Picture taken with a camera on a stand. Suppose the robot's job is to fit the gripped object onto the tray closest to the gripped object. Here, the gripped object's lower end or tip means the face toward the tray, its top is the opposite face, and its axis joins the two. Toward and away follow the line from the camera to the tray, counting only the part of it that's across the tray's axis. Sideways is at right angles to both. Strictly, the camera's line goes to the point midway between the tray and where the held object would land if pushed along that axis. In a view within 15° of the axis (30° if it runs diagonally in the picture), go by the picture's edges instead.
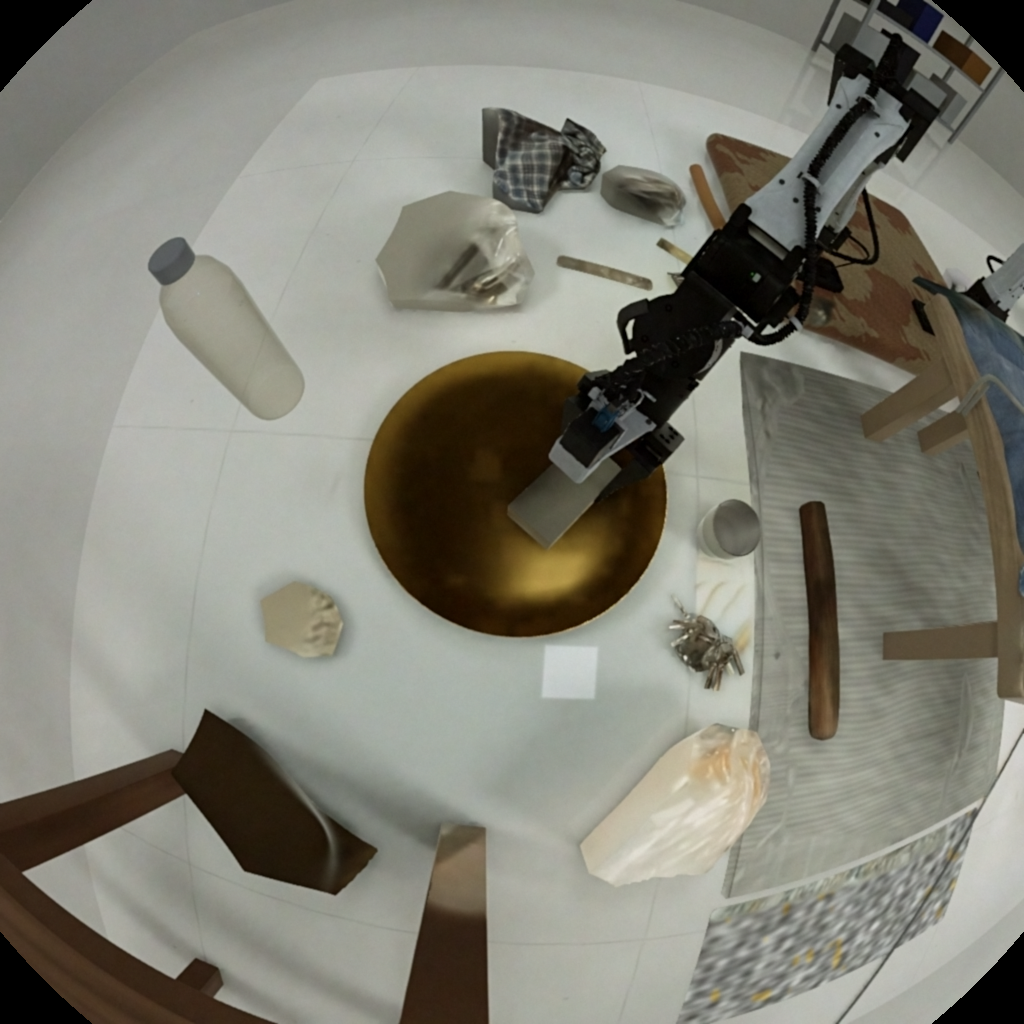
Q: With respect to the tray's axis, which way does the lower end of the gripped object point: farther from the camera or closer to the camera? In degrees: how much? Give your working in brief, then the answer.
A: If it were straight, the gripped object would be seen about 18° from end-on
It's seen about 20° from end-on
Its top leans 20 - 18 = 2° farther from the camera, so its lower end points closer to the camera
Answer: closer, 2 degrees
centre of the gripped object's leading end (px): (563, 497)
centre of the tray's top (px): (549, 489)
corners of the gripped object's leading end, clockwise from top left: (506, 514), (579, 446), (616, 480), (545, 552)
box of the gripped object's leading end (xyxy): [506, 446, 616, 552]
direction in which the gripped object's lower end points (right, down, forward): [-0.04, 0.27, 0.96]
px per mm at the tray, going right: 1.0
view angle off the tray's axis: 18 degrees
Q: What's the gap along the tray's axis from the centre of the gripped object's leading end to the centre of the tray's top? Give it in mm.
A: Hard to tell at this size: roughly 0 to 41 mm. A closer look would settle it.
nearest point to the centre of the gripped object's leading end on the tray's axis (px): (549, 489)
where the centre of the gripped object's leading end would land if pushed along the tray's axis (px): (563, 497)
